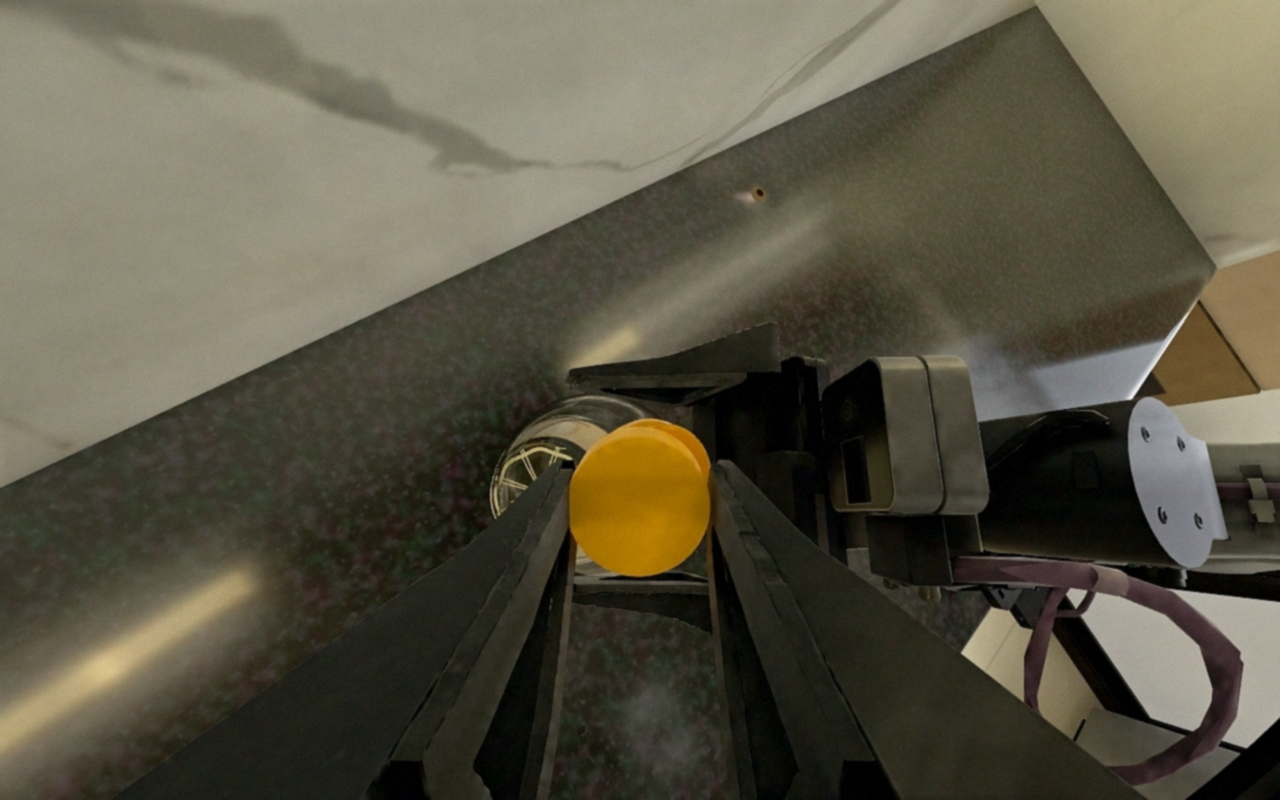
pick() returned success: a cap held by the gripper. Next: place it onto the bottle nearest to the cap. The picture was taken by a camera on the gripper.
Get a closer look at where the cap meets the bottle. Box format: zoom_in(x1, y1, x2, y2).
zoom_in(430, 360, 790, 720)
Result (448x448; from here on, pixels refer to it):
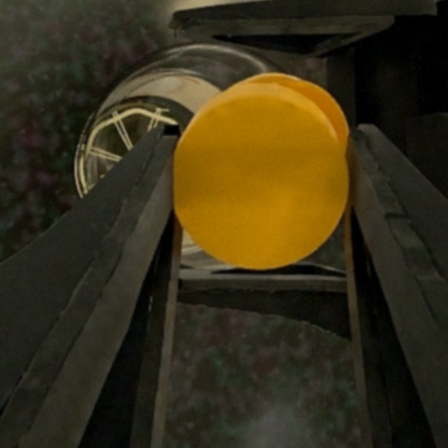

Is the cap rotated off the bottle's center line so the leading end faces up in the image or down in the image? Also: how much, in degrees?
13.9° up

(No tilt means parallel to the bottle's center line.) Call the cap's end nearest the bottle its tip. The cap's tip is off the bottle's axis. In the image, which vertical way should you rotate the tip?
Down

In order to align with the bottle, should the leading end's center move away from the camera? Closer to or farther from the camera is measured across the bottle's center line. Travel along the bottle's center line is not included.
Yes

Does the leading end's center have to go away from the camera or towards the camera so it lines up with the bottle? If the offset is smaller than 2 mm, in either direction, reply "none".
Away

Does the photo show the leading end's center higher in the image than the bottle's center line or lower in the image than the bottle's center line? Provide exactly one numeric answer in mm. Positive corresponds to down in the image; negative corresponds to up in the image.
4

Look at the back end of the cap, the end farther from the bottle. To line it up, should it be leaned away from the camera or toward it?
Away

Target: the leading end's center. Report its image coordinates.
[260, 163]

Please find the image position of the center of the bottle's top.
[296, 137]

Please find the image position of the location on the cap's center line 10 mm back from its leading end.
[259, 179]

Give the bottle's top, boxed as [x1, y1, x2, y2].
[239, 78, 350, 199]

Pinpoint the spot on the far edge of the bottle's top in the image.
[350, 130]

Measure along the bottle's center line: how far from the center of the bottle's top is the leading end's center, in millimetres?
12 mm

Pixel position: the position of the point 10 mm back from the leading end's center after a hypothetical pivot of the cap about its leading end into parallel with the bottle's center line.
[279, 161]

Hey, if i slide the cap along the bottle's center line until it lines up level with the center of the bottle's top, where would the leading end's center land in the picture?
[240, 165]
